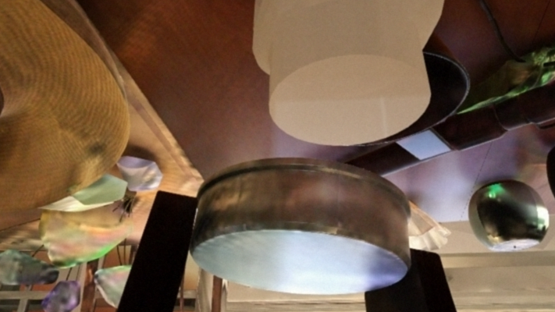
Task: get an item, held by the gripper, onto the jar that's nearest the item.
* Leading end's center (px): (301, 211)
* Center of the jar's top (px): (347, 108)
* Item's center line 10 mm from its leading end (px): (298, 258)
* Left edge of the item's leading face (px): (199, 207)
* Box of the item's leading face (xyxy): [197, 156, 409, 246]
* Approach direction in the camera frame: [0.00, -0.88, 0.48]
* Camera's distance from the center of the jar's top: 9.7 cm
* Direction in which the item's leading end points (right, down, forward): [0.08, -0.84, 0.54]
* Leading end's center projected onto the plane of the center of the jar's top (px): (300, 109)
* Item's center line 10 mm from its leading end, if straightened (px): (302, 259)
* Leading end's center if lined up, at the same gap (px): (355, 210)

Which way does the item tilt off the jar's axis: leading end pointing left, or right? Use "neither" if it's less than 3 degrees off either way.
Right

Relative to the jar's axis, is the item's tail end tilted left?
Yes

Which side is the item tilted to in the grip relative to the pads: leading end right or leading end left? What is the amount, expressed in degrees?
0 degrees

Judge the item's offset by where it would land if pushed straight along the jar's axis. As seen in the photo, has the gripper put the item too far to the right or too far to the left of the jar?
It has put it too far to the left.

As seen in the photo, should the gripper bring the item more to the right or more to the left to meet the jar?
It should bring it more to the right.

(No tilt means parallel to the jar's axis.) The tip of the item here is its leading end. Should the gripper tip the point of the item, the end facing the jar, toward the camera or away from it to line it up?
Toward the camera
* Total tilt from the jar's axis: 6 degrees
